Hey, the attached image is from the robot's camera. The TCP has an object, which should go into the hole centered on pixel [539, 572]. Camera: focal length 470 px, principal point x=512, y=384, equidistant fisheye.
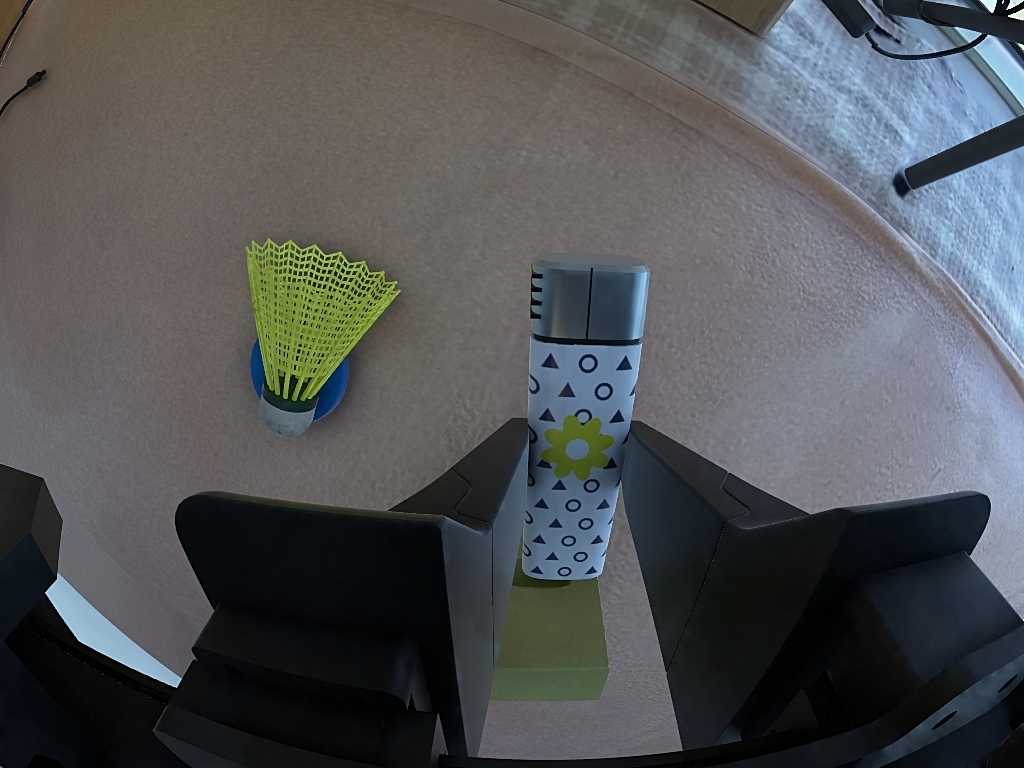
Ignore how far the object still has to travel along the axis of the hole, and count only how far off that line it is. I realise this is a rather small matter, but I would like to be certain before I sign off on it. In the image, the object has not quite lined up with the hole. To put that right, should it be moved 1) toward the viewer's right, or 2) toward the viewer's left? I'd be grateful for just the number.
2
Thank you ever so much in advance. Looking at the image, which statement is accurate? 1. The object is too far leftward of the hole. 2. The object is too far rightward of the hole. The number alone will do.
2
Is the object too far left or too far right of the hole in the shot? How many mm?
Right, 7 mm
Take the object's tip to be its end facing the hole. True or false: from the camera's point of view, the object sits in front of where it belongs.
True
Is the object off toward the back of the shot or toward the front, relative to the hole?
Toward the front
